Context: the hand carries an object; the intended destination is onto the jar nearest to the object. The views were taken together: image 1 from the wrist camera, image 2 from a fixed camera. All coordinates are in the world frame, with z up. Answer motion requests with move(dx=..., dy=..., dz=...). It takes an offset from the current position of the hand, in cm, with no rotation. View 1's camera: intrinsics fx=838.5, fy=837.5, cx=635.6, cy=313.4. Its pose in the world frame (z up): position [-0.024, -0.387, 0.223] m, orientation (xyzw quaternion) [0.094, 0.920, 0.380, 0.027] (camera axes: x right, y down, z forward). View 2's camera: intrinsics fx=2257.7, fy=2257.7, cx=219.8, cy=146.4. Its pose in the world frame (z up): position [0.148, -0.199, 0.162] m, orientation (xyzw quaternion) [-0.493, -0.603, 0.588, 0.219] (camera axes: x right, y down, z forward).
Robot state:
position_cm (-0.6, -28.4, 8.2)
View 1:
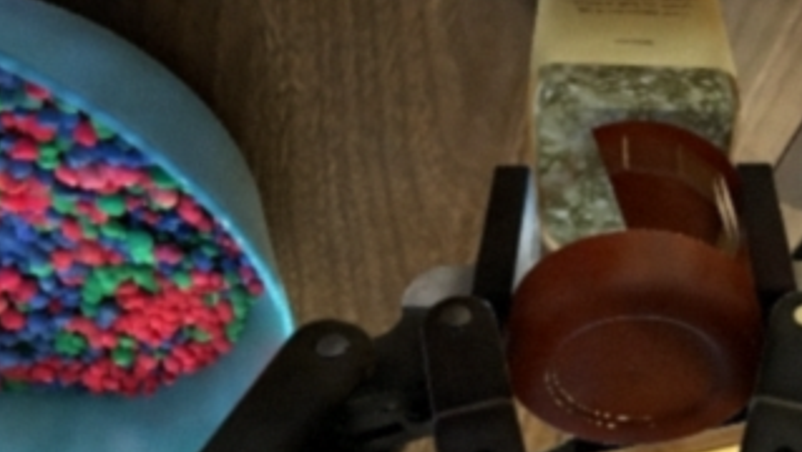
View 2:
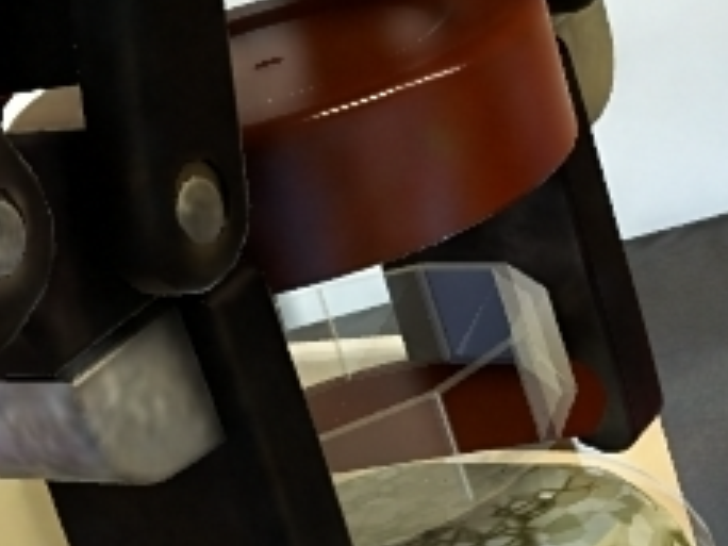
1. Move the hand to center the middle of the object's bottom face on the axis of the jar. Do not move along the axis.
move(dx=-0.1, dy=-0.4, dz=0.0)
